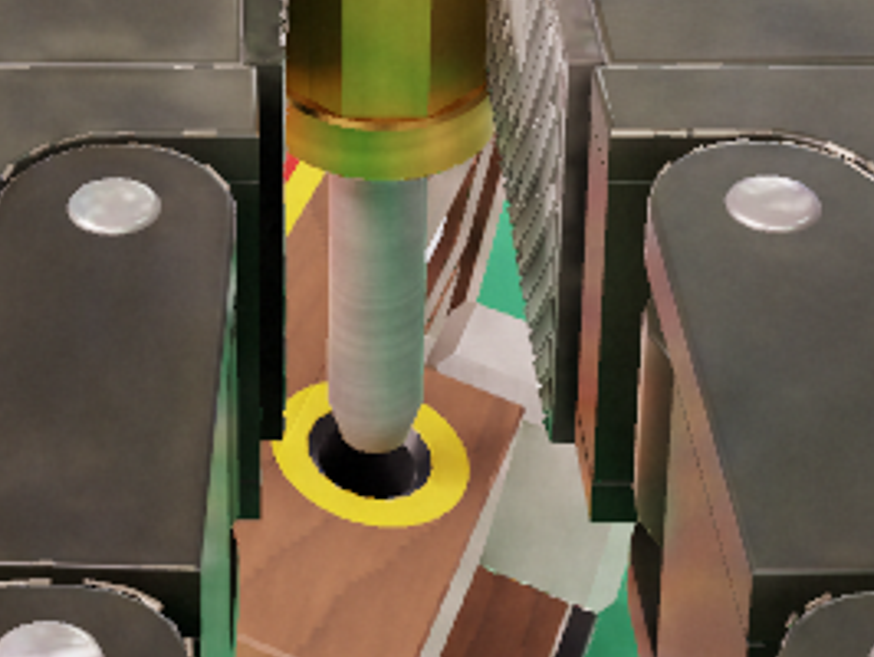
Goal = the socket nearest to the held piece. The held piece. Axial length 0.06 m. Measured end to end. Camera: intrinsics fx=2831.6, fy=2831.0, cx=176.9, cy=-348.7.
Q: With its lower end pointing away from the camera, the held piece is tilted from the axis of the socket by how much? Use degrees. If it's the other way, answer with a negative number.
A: -1.0
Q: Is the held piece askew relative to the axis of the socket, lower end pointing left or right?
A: Right
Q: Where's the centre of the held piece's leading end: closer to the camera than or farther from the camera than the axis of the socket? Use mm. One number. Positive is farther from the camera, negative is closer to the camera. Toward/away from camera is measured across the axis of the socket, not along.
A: -1.8
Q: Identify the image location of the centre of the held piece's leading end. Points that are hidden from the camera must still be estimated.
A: (374, 434)
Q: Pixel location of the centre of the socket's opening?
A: (369, 451)
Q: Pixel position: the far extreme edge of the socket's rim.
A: (379, 414)
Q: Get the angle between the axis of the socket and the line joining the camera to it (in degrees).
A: 48.1°
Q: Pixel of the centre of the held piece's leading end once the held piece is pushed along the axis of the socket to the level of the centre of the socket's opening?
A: (365, 470)
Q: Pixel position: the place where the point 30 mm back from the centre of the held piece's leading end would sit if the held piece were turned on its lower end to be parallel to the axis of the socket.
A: (476, 55)
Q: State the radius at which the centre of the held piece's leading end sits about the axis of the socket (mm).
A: 1.8 mm
